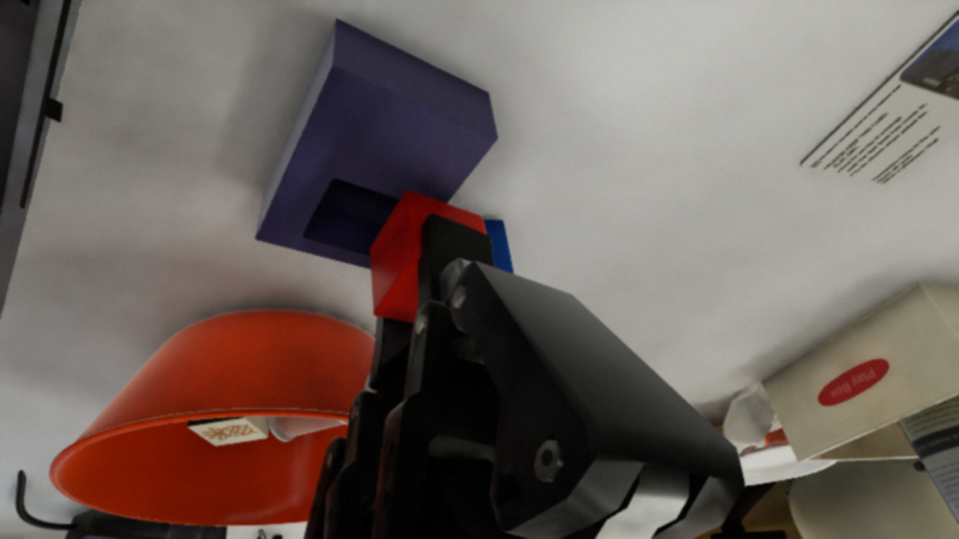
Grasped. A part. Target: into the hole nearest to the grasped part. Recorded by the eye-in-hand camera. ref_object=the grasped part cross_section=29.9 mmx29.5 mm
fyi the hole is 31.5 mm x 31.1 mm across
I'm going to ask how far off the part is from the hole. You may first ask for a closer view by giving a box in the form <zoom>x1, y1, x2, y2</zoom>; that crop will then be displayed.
<zoom>200, 0, 630, 430</zoom>
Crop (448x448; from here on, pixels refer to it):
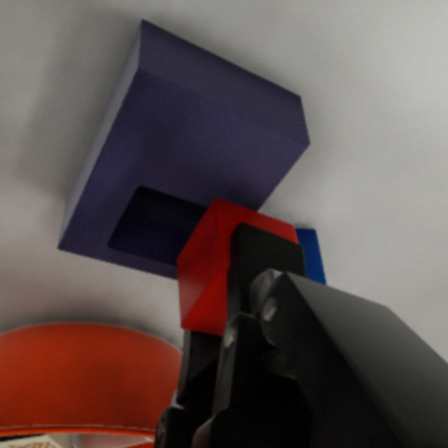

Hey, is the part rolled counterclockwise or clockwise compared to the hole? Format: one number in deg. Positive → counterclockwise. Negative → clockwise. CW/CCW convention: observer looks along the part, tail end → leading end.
-1

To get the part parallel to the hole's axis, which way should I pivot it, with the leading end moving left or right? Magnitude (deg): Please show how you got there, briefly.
Leading end at (234, 241)
10 mm back along its center line: (237, 263)
If it were straight, that would be at (236, 265)
The difference has a component of 1.4 px right
At about 3.14 px/mm, that's 1.4 / 3.14 = 0.4 mm
Its tail end leans asin(0.4 / 10) = 2° that way, so its leading end points left
Final answer: Right, 2 degrees

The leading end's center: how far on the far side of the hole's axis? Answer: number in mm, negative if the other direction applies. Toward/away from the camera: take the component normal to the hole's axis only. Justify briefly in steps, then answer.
Leading end at (234, 241), hole at (167, 231)
Gap along the axis ≈ 4.3 mm
Pushed straight in, it lands at (233, 232)
Its miss has a component of 1.1 px away from the camera
Scale that way ≈ 2.02 px/mm
Offset = 1.1 / 2.02 = 0.5 mm
Final answer: 0.5

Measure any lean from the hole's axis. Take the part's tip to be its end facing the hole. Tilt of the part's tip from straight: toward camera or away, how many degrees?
Away, 6°

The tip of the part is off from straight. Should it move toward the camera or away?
toward

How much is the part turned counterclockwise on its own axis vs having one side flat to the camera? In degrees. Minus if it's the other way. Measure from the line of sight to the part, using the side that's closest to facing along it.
-34
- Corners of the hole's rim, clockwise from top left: (138, 184), (231, 215), (191, 270), (104, 246)
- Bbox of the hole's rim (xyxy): [104, 184, 231, 270]
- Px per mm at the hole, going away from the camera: 2.1
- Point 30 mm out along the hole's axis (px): (165, 307)
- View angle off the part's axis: 44 degrees
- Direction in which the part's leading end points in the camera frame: [-0.17, -0.74, 0.66]
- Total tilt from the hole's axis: 6 degrees
